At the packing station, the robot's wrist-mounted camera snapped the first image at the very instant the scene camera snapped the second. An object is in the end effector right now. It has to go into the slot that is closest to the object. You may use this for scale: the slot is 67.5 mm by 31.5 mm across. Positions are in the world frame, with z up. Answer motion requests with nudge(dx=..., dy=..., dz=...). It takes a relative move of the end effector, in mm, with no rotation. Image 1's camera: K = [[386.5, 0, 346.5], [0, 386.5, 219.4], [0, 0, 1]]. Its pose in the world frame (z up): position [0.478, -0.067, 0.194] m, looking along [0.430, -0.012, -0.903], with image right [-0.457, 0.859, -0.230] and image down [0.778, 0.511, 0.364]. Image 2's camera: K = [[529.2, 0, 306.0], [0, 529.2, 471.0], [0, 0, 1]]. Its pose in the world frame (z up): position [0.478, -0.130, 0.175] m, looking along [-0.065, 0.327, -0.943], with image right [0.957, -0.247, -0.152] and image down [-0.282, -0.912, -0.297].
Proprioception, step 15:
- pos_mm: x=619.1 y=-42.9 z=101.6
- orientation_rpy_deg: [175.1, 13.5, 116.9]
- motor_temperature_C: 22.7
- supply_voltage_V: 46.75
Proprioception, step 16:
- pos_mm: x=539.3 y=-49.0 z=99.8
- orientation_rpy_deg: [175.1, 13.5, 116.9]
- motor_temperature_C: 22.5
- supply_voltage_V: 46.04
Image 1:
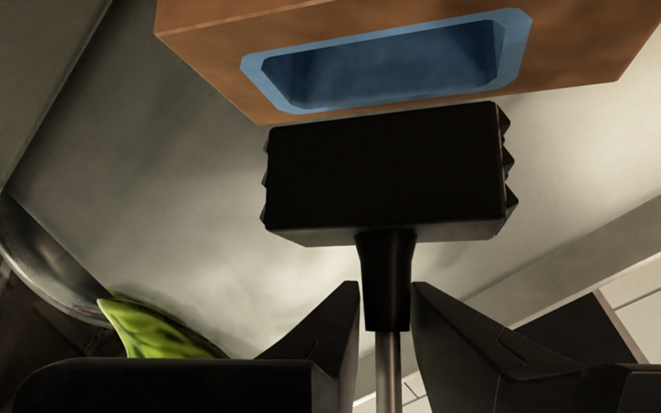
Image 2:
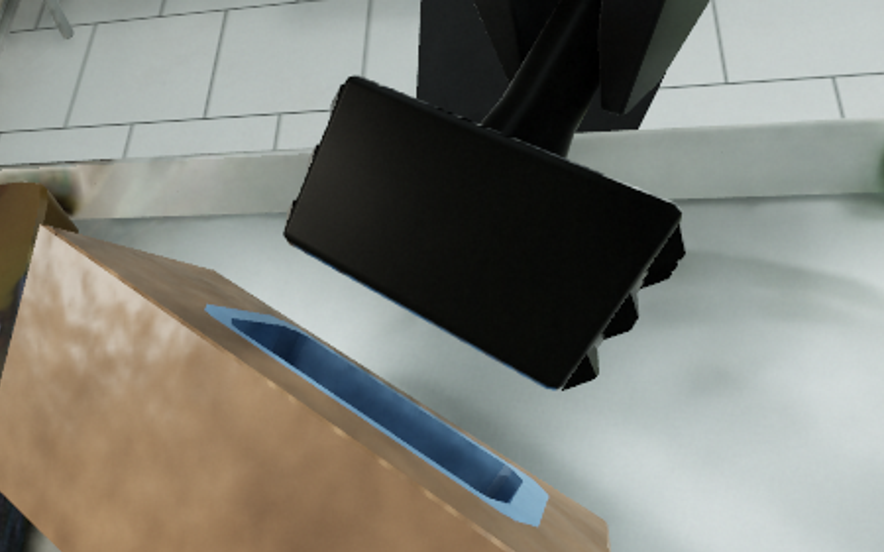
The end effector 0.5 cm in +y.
nudge(dx=0.0, dy=5.0, dz=0.0)

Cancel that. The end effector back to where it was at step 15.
nudge(dx=79.8, dy=6.1, dz=1.8)
